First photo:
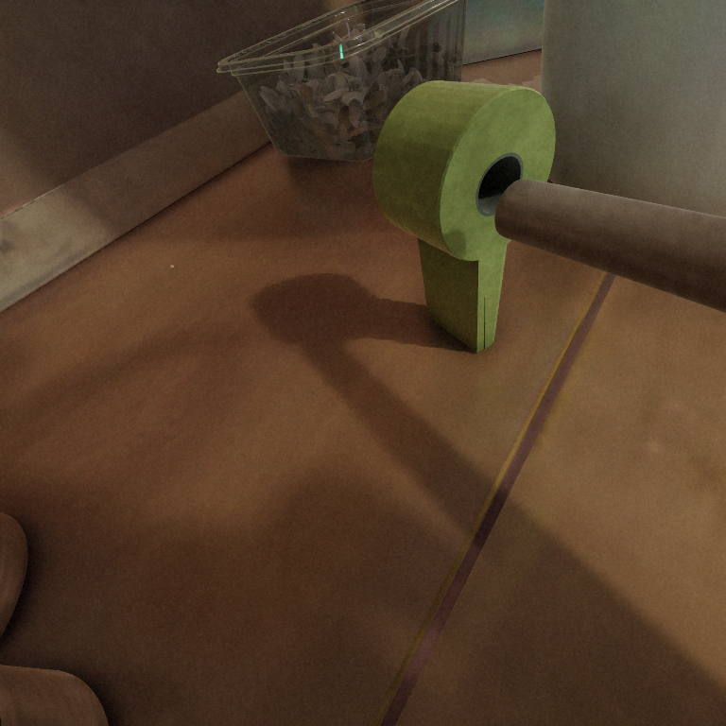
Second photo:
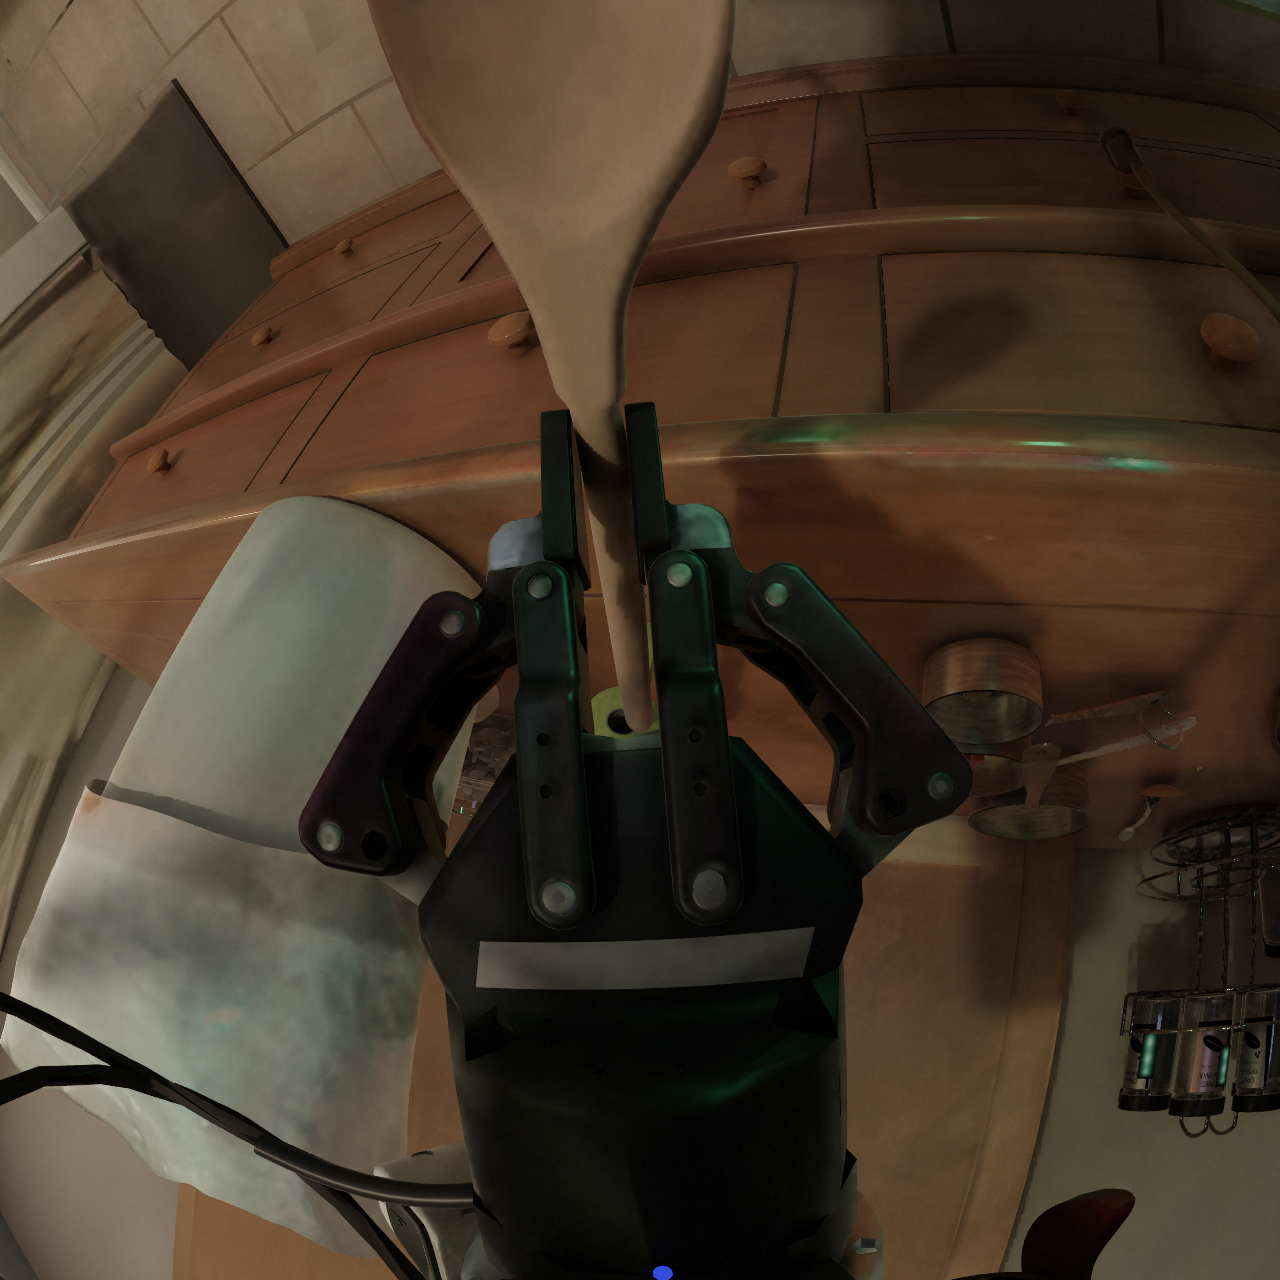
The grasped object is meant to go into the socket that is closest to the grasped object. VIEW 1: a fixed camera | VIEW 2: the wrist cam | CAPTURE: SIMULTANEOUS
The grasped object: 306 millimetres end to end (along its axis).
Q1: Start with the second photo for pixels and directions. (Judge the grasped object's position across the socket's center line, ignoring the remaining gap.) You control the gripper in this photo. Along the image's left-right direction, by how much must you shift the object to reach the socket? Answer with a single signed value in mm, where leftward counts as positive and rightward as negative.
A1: +8 mm

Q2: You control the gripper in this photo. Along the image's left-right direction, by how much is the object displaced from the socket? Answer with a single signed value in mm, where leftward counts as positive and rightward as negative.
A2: -8 mm

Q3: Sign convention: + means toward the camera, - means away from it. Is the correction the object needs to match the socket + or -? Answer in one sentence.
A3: The correction is -.

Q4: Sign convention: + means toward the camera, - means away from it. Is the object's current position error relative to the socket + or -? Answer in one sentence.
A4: The error is +.

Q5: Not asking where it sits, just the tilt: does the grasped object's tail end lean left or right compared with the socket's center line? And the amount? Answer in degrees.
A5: Left, 4°

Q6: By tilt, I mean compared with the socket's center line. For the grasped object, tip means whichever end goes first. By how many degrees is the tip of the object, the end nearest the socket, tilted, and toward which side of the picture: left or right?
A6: 4° to the right

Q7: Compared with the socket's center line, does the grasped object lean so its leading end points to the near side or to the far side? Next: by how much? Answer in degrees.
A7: 0°
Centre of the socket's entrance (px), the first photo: [499, 185]
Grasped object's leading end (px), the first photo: [506, 206]
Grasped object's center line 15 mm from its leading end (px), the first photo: [575, 224]
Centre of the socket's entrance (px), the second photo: [621, 721]
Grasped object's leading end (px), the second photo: [639, 721]
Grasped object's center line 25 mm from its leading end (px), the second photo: [636, 701]
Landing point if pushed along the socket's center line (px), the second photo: [639, 729]
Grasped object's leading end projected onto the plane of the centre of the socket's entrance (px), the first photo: [470, 194]

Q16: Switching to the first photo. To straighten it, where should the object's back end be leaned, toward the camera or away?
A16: It should be leaned toward the camera.

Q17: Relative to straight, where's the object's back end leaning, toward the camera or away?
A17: It's leaning away from the camera.
